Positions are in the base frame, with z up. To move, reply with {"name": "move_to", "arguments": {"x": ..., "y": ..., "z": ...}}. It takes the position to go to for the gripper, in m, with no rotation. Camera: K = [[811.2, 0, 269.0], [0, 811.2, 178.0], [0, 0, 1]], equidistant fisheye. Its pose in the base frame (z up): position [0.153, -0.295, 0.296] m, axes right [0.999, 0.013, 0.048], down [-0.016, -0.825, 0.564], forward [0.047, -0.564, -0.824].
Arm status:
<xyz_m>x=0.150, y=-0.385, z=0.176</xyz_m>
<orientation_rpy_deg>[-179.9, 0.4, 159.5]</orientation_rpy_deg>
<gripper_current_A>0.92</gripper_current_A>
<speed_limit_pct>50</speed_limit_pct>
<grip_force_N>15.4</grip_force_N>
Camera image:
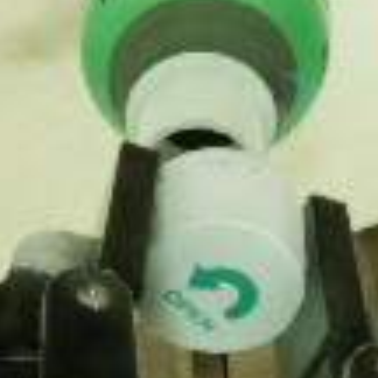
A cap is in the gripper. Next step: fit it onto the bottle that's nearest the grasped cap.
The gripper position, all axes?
x=0.150, y=-0.385, z=0.176
